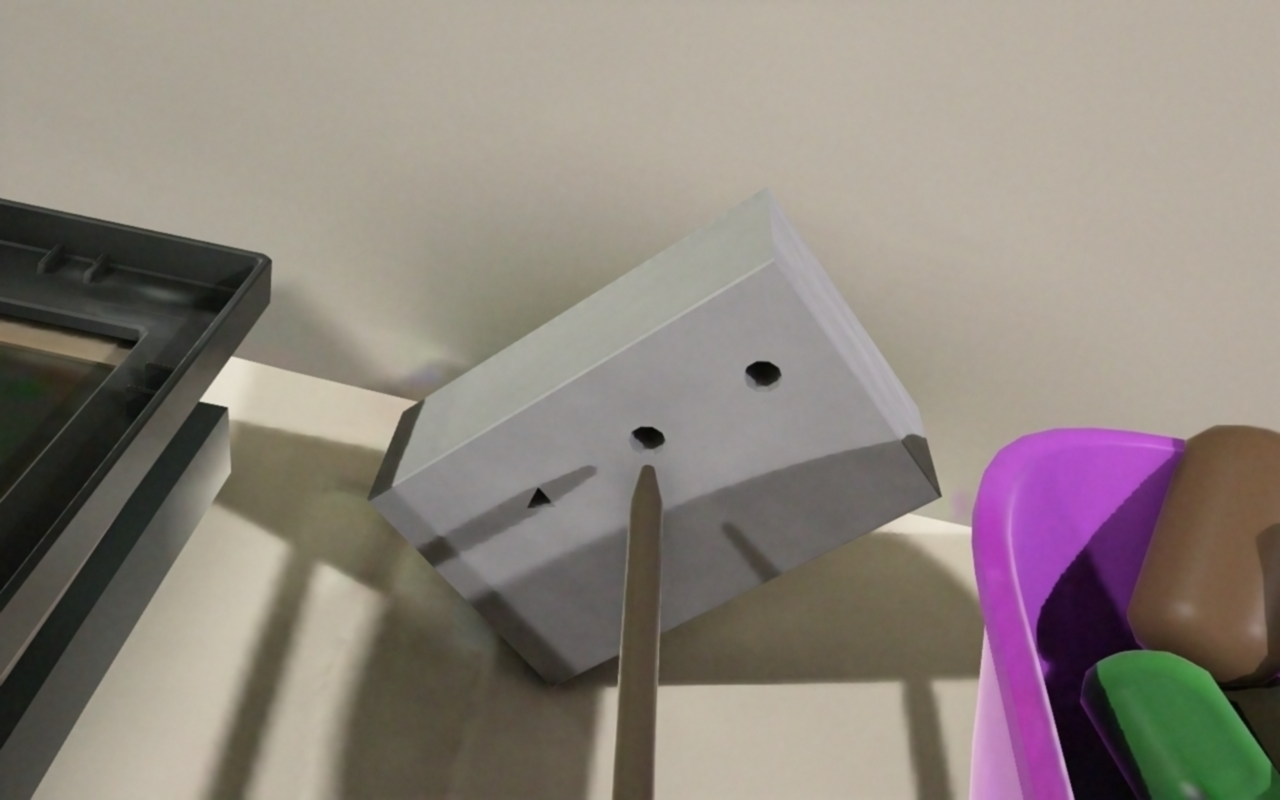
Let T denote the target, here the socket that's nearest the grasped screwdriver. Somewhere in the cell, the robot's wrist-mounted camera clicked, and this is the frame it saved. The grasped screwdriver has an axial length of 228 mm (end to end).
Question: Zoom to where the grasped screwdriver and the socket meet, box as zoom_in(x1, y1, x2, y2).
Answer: zoom_in(540, 370, 740, 570)
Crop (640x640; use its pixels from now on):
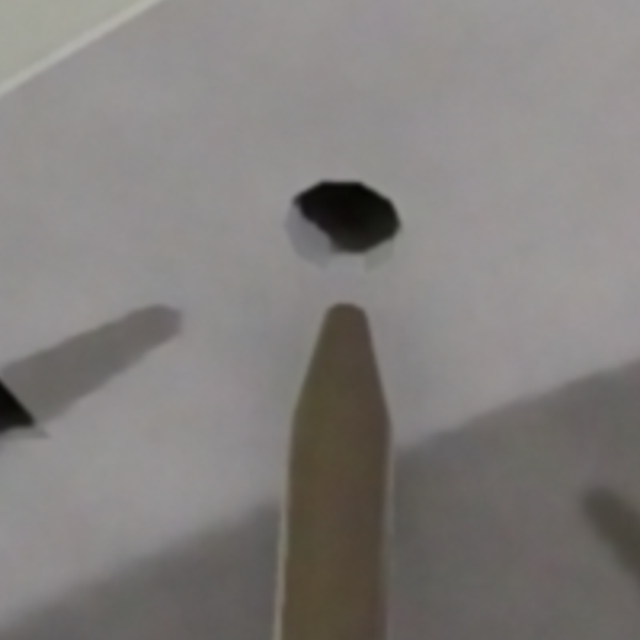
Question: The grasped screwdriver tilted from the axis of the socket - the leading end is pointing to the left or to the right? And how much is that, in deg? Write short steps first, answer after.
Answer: Leading end at (345, 320)
10 mm back along its center line: (340, 443)
If it were straight, that would be at (336, 434)
The difference has a component of 4.8 px to the right
At about 19.76 px/mm, that's 4.8 / 19.76 = 0.2 mm
Its rear end leans asin(0.2 / 10) = 1° that way, so its leading end points to the left
Final answer: 1 deg left
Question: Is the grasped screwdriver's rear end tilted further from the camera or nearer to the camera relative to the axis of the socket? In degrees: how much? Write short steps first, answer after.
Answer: Leading end at (345, 320)
10 mm back along its center line: (340, 443)
If it were straight, that would be at (336, 434)
The difference has a component of 9.2 px further from the camera
At about 15.83 px/mm, that's 9.2 / 15.83 = 0.6 mm
Its rear end leans asin(0.6 / 10) = 3° that way, so its leading end points nearer to the camera
Final answer: 3 deg further
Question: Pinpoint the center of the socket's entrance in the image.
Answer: (343, 227)
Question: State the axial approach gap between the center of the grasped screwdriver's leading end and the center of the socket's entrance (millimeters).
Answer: 9.0
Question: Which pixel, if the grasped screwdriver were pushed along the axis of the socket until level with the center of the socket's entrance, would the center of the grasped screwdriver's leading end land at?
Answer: (353, 225)
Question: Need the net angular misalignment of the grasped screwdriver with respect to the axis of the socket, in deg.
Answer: 4
